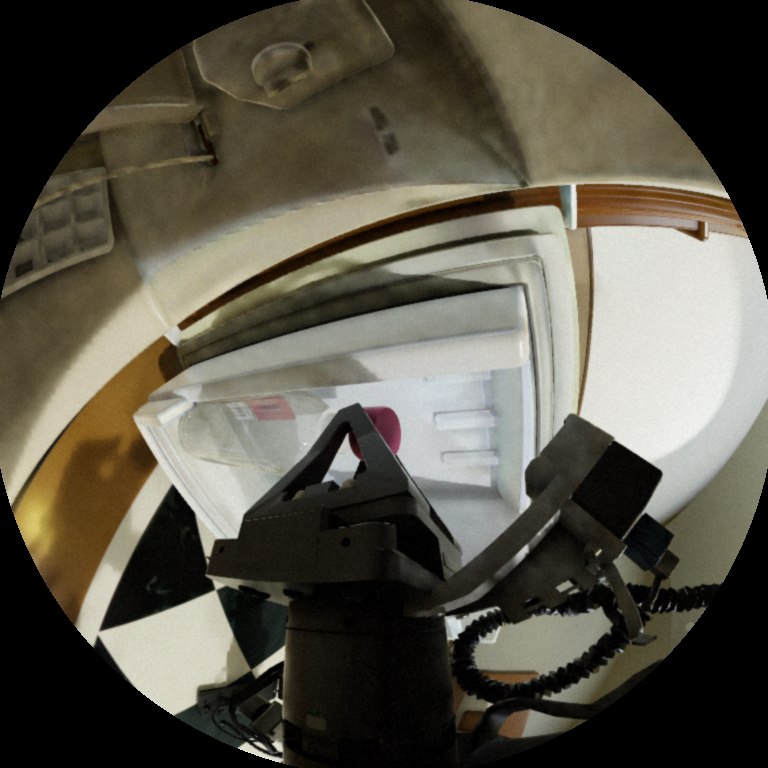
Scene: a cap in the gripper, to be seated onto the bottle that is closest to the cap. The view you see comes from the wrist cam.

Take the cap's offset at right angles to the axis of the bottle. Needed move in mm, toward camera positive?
-2.0 mm
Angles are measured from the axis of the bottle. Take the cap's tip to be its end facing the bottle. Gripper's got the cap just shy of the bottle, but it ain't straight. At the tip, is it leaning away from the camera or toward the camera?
Away
